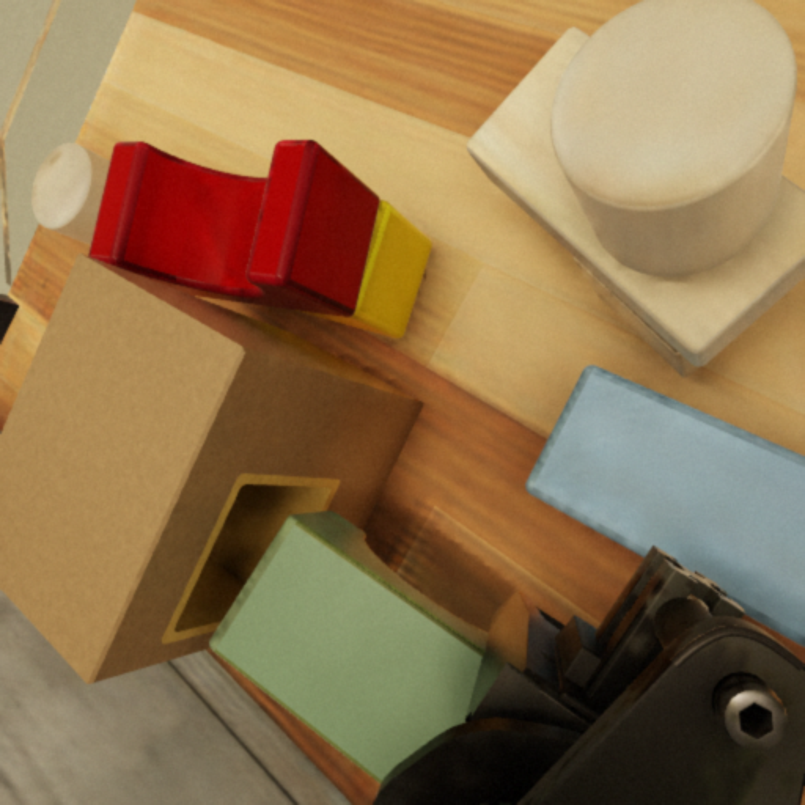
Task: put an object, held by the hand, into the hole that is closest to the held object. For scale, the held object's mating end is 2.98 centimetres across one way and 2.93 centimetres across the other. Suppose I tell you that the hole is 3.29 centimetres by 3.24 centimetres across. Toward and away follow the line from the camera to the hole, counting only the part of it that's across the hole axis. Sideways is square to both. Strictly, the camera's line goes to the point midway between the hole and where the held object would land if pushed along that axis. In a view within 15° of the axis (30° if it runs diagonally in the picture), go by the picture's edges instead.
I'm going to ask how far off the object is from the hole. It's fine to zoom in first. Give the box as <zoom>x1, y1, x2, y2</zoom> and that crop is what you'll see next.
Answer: <zoom>130, 350, 570, 790</zoom>
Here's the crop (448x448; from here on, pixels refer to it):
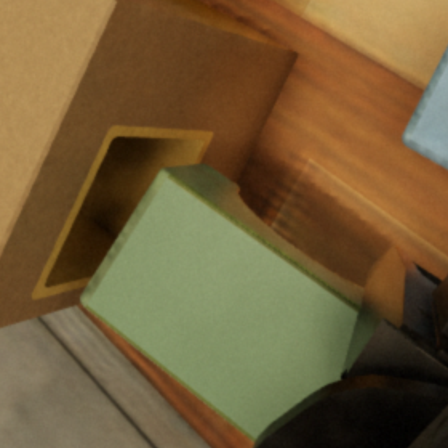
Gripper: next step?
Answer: Swing the object's back end 14.0° nearer to the camera, pivoting on its leading end. Roll it 7.5° anticlockwise, as seen from its back end. Then slide it straight in.
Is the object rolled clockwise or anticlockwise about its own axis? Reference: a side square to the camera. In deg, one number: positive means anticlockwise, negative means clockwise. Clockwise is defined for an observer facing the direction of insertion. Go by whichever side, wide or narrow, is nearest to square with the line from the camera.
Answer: 17.9
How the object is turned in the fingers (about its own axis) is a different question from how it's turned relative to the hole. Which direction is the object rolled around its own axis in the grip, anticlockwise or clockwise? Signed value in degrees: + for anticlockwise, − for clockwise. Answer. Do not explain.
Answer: -7.7
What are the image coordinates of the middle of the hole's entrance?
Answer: (132,206)
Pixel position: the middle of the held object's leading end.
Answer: (145,223)
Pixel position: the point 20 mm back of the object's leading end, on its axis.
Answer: (223,281)
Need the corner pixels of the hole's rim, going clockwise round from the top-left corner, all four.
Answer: (113,136), (206,138), (146,262), (42,288)
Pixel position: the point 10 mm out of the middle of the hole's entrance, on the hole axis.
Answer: (165,232)
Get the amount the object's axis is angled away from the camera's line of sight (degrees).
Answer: 75.9
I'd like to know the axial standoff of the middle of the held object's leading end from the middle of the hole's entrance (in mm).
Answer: 5
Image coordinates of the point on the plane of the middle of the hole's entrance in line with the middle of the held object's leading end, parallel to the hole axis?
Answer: (129,210)
